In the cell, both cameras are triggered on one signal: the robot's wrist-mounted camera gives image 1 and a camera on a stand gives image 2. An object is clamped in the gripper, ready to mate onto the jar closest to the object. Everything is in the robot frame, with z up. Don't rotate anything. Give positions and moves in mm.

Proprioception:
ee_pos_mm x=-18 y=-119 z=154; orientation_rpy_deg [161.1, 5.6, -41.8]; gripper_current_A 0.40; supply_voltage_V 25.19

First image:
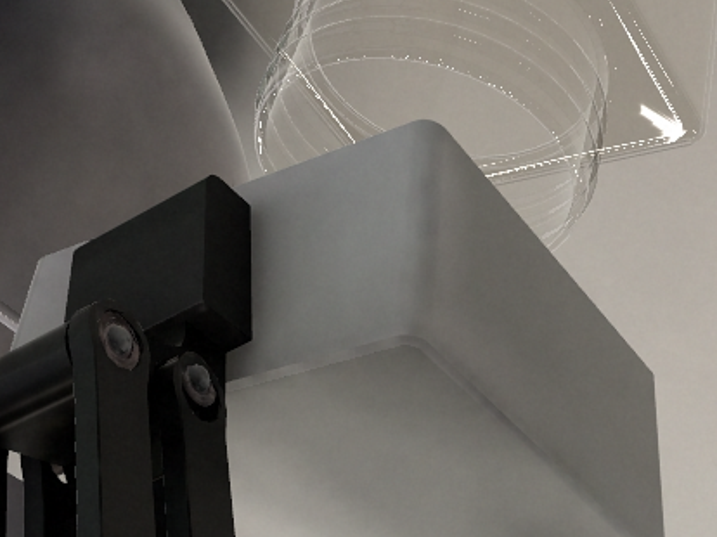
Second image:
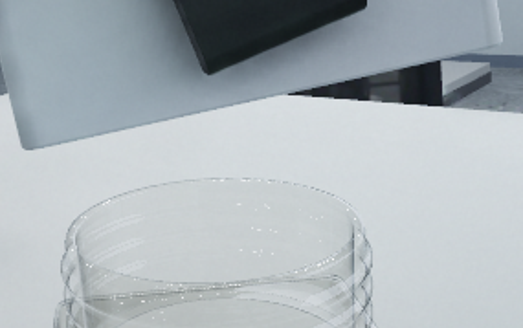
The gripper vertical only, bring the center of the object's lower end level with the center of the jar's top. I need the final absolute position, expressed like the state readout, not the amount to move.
x=-18 y=-119 z=132
